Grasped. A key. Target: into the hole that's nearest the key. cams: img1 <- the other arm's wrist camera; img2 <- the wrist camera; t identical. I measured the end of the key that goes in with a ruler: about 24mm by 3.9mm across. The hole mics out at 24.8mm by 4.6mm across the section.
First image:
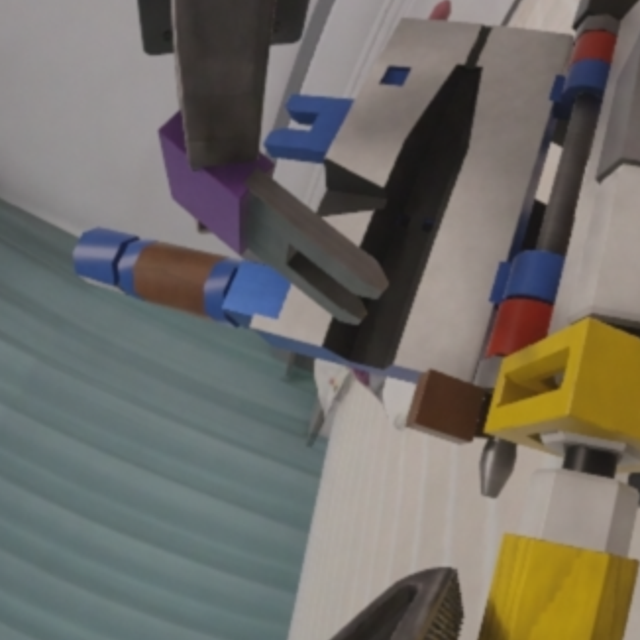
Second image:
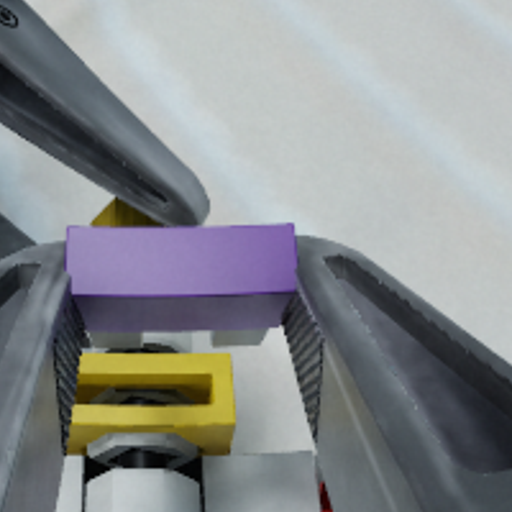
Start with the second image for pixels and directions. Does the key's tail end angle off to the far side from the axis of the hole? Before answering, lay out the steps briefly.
If it were straight, the key would be seen about 28° from end-on
It's seen about 12° from end-on
Its tail end leans 28 - 12 = 16° to the near side, so its leading end points to the far side
=> no
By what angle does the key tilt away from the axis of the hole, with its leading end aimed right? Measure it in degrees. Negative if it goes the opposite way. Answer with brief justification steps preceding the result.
Leading end at (176, 340)
30 mm back along its center line: (179, 290)
If it were straight, that would be at (181, 229)
The difference has a component of 2.0 px left
At about 8.51 px/mm, that's 2.0 / 8.51 = 0.2 mm
Its tail end leans asin(0.2 / 30) = 0° that way
=> 0
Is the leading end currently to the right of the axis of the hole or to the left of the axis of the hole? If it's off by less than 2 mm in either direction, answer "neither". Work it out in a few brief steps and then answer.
Leading end at (176, 340), hole at (141, 390)
Gap along the axis ≈ 27.5 mm
Pushed straight in, it lands at (173, 408)
Its miss has a component of 32.2 px right
Scale that way ≈ 5.84 px/mm
Offset = 32.2 / 5.84 = 5.5 mm
=> right
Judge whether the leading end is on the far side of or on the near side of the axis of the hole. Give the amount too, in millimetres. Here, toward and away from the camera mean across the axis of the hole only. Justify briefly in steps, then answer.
The second image: leading end at (176, 340), hole at (141, 390)
The first image: leading end at (372, 306), hole at (529, 380)
Let g be the gap along the axis, d the offset away from the second image's camera, and s the offset to the right in the second image
s ≈ 5.5 mm
In the second image it looks 7.7 mm out along the axis: 0.41 g + 0.91 d - 0.04 s = 7.7
In the first image it looks 27.9 mm out along the axis: 0.93 g - 0.1 d + 0.35 s = 27.9
Solving: g = 27.5 mm, d = -3.7 mm
=> near side, 3.7 mm
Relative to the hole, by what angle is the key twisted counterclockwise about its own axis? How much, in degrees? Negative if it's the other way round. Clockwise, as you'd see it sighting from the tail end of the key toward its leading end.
0
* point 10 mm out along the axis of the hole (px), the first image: (474, 359)
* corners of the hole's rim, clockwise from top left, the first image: (505, 374), (570, 346), (561, 387), (496, 407)
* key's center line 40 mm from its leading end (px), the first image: (190, 159)
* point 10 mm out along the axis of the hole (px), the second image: (140, 367)
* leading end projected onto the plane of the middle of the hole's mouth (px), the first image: (521, 364)
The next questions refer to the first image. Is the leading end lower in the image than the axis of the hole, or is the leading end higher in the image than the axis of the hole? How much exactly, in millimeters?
higher, 1.9 mm
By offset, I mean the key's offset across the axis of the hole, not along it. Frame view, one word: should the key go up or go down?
down
